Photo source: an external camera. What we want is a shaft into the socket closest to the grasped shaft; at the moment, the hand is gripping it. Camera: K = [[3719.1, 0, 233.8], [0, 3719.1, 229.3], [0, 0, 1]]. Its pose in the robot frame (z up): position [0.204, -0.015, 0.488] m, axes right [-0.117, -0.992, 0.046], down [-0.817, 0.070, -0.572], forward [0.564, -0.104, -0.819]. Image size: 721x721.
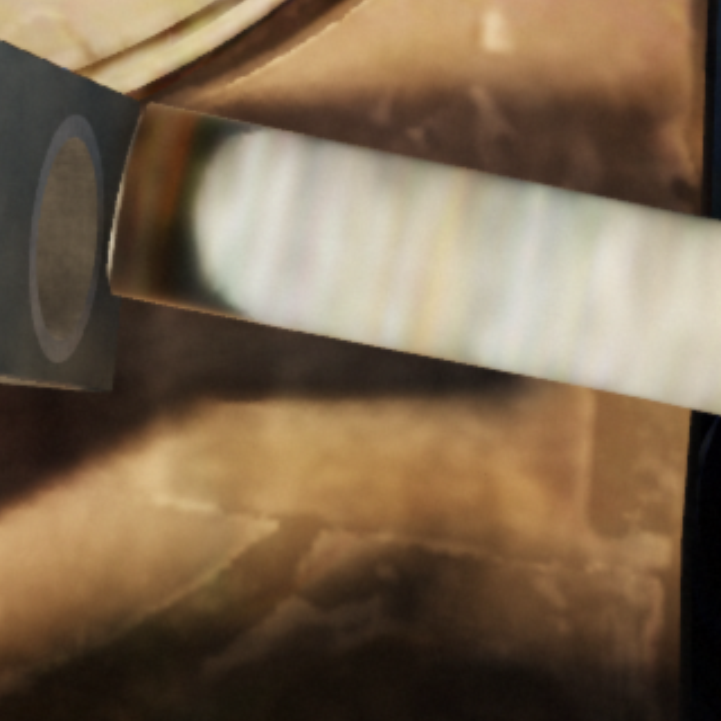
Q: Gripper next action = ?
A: Tilt the shaft's tail end 7° toward the top of the picture and 10° nearer to the camera, pivoting on its leading end. Move the shaft 7 mm toward the bottom of the picture and 9 mm nearer to the camera. Then guide it straight in.

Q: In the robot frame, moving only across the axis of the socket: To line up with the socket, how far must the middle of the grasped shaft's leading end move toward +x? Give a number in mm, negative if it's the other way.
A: -10

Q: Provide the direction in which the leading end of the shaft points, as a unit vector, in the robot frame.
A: [0.31, 0.95, 0.01]

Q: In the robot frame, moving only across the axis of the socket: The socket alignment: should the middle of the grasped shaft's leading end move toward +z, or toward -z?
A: +z

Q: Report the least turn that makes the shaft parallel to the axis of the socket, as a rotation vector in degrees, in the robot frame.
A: [-12, 4, 0]
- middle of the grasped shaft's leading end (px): [126, 197]
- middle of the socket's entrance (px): [67, 238]
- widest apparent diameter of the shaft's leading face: 195 px
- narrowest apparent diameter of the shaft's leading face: 19 px
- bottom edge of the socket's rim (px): [59, 340]
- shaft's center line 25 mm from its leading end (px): [297, 231]
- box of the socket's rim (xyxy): [36, 137, 97, 339]
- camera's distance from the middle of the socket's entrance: 52.6 cm
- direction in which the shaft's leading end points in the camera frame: [-0.98, -0.20, 0.07]
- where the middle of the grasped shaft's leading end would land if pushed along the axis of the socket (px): [89, 194]
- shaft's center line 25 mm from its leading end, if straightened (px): [295, 210]
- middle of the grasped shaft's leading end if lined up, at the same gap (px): [105, 241]
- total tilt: 12°
